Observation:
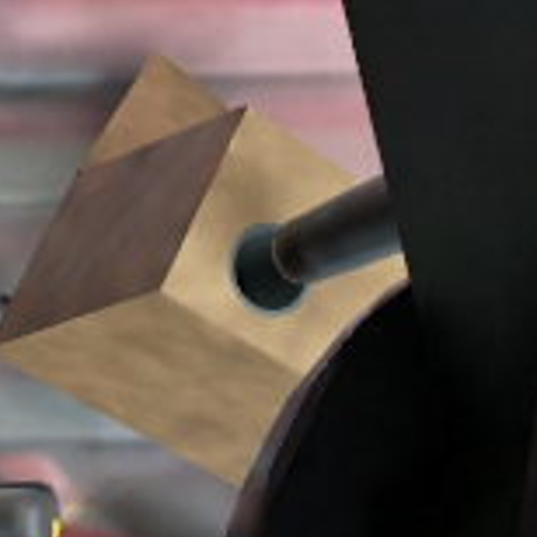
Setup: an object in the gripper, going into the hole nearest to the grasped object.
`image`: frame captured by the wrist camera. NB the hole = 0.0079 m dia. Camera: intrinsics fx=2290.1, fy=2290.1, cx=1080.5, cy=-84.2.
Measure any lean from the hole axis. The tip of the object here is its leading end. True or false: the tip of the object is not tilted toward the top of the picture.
True
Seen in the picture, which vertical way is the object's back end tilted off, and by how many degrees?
Up, 3°
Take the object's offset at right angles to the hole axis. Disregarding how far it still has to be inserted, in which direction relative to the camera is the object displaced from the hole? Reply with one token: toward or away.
toward
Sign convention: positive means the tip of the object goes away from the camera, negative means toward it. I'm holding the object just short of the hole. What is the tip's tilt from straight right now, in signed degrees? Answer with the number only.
-6
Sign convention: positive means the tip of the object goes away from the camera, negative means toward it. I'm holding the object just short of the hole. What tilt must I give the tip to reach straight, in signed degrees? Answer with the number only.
6
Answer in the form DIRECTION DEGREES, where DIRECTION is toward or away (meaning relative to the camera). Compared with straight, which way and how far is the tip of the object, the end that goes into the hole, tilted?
toward 6
